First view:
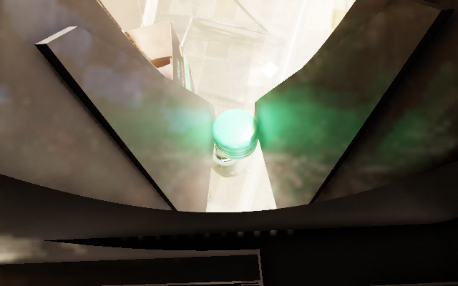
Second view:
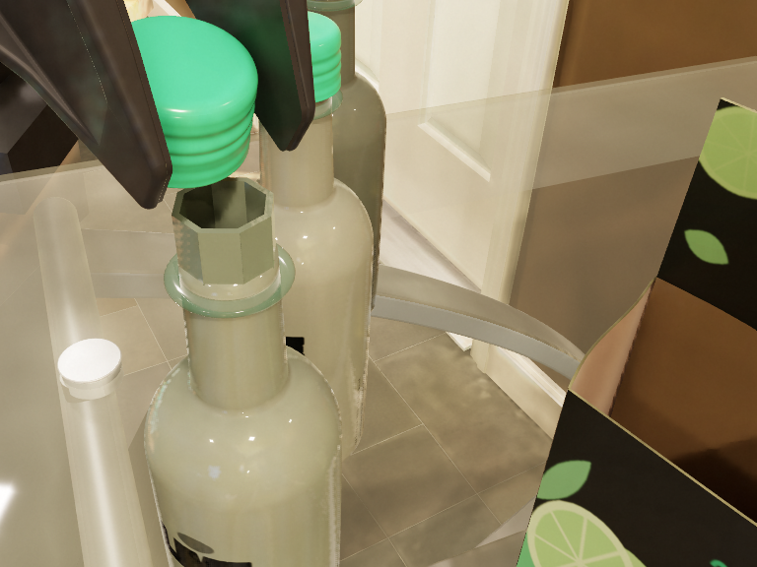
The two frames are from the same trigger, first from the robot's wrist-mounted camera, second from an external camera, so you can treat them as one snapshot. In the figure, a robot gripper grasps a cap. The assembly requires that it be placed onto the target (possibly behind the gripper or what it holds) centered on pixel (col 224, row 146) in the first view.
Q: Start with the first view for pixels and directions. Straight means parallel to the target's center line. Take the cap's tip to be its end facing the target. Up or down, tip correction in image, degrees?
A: Up 16°
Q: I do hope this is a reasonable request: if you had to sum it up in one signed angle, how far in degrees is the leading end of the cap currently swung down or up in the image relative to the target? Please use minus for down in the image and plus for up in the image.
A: -16°
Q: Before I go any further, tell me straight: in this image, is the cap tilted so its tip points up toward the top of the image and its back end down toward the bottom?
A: No
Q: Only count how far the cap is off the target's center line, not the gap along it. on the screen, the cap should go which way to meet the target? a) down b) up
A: a
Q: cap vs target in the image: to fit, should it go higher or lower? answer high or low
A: low
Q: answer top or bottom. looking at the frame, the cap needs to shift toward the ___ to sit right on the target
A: bottom
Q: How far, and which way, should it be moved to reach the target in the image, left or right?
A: 8 mm left
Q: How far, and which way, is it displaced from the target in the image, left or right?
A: 8 mm right
